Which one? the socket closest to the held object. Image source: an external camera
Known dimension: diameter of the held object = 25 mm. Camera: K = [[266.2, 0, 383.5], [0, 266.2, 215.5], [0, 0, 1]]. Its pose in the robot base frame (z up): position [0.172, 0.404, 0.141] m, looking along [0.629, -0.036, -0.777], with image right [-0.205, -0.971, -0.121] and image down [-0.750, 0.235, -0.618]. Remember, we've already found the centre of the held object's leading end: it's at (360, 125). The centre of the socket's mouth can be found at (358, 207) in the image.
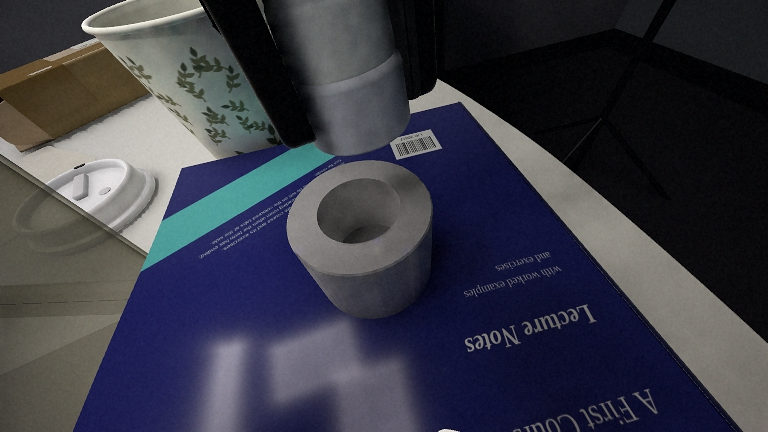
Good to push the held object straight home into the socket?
No. Tilt the held object's upper end 4° right and 3° to the near side, pivoting on its bottom. Shift the held object 0.63 cm left and 0.44 cm to the near side. Then push it straight in.

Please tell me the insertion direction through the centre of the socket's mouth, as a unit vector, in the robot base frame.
[0.00, 0.00, -1.00]

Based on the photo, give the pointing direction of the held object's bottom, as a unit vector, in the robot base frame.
[-0.06, -0.07, -1.00]

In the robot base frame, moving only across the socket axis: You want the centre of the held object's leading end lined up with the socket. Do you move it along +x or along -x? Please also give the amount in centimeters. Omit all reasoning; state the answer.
-x, 0.45 cm

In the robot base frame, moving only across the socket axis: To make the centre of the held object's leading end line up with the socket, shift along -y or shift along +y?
+y

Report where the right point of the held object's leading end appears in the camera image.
(408, 110)

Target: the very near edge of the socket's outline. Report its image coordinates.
(365, 241)

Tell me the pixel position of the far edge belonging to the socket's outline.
(351, 179)

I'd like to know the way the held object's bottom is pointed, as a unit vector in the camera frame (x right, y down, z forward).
[0.20, 0.64, 0.74]

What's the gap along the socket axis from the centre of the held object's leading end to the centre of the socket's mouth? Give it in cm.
2.45 cm

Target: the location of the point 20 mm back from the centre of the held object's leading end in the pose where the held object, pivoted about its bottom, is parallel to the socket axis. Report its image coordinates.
(340, 32)

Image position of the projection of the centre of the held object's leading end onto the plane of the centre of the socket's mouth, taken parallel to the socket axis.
(375, 193)
